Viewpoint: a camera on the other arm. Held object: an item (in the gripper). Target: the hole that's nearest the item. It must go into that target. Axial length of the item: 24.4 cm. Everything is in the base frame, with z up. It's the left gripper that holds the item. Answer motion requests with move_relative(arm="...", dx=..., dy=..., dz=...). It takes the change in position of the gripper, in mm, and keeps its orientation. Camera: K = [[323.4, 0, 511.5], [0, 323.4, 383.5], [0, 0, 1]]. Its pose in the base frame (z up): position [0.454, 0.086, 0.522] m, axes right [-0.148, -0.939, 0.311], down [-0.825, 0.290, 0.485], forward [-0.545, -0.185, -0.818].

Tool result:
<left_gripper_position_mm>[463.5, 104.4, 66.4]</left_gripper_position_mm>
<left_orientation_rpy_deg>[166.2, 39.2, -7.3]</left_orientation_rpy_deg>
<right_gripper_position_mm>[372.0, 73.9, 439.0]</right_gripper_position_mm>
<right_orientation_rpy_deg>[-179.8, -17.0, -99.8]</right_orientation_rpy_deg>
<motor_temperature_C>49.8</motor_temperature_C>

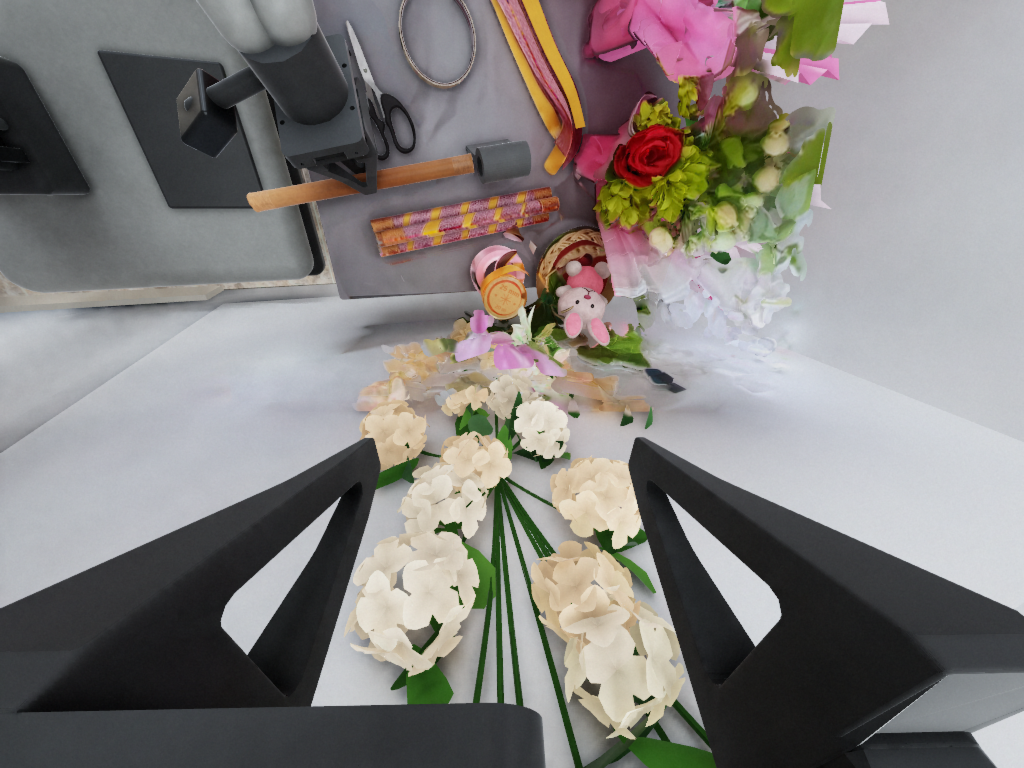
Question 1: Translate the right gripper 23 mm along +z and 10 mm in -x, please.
move_relative(arm="right", dx=-10.0, dy=0.0, dz=23.0)
